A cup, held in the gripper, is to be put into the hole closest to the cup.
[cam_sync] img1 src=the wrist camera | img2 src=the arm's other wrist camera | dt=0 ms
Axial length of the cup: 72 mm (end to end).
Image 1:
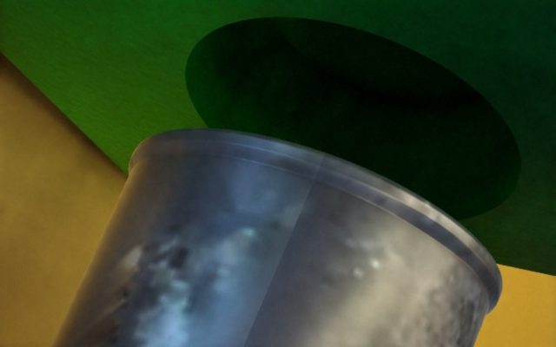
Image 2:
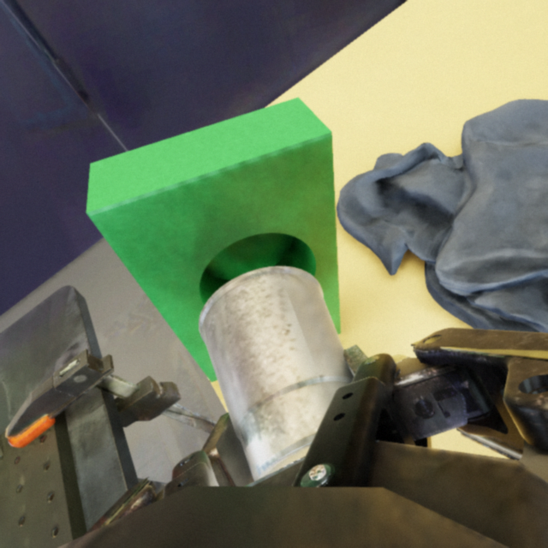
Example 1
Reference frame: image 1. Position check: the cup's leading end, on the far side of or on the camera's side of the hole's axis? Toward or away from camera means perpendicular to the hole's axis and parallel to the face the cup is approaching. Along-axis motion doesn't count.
Camera's side
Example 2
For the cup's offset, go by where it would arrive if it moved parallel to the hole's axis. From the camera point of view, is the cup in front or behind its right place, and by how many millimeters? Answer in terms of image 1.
In front, 5.8 mm
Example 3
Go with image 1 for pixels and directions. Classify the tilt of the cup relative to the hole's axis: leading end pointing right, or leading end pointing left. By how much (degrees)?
1° left
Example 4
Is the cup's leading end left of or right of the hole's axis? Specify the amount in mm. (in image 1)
0.9 mm right
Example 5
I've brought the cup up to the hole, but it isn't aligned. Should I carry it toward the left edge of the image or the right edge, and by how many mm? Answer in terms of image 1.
The left edge, 0.9 mm
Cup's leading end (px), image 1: (305, 233)
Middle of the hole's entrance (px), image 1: (339, 138)
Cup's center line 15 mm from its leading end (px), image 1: (274, 311)
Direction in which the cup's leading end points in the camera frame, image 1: [0.36, -0.84, 0.41]
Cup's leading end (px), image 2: (262, 314)
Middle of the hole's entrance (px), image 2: (260, 282)
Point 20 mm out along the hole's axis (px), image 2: (270, 309)
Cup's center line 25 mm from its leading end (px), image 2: (278, 355)
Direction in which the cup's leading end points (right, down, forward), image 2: [-0.31, -0.68, 0.66]
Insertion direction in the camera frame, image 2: [-0.30, -0.69, 0.66]
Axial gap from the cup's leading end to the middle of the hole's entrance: 23.8 mm
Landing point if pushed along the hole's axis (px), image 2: (250, 281)
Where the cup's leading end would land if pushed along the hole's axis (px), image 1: (349, 126)
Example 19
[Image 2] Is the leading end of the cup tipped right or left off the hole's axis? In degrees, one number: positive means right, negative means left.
-1
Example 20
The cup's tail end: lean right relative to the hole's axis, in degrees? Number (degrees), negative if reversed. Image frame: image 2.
+1
